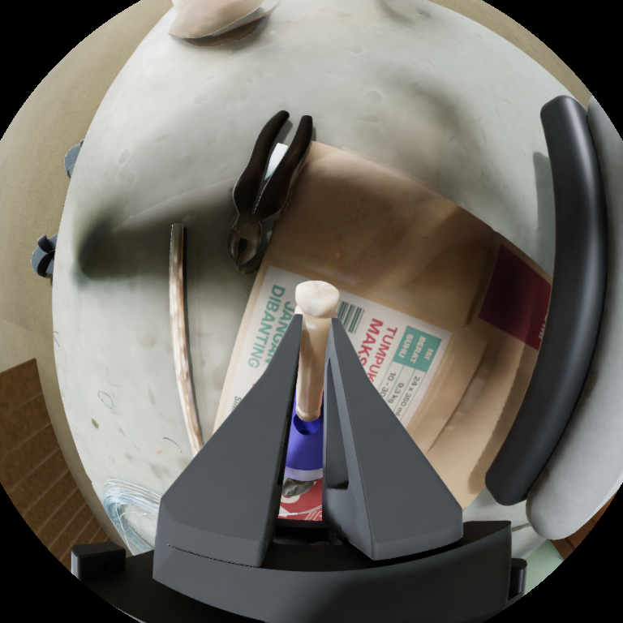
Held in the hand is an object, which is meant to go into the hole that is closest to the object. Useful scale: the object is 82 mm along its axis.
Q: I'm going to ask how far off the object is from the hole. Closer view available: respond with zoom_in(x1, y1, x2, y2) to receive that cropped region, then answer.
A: zoom_in(250, 340, 370, 460)
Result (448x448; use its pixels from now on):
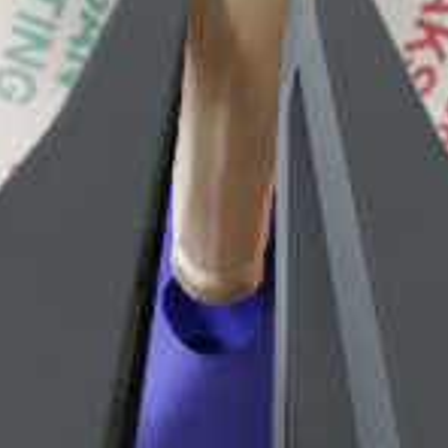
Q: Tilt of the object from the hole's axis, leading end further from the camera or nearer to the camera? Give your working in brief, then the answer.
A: If it were straight, the object would be seen about 23° from end-on
It's seen about 32° from end-on
Its back end leans 32 - 23 = 9° further from the camera, so its leading end points nearer to the camera
Final answer: Nearer
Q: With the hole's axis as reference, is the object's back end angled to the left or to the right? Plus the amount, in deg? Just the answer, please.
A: 1° right
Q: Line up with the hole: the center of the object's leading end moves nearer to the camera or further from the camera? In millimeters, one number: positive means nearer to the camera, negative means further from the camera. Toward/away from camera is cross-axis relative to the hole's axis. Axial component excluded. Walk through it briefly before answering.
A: Leading end at [216, 267], hole at [211, 307]
Gap along the axis ≈ 4.9 mm
Pushed straight in, it lands at [215, 279]
Its miss has a component of 28.4 px further from the camera
Scale that way ≈ 5.56 px/mm
Offset = 28.4 / 5.56 = 5.1 mm
Final answer: 5.1
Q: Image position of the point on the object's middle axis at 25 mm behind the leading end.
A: [224, 173]
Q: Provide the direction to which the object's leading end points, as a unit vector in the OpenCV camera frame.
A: [-0.05, 0.82, 0.57]
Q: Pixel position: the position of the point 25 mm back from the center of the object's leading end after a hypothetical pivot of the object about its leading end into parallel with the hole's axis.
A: [220, 197]
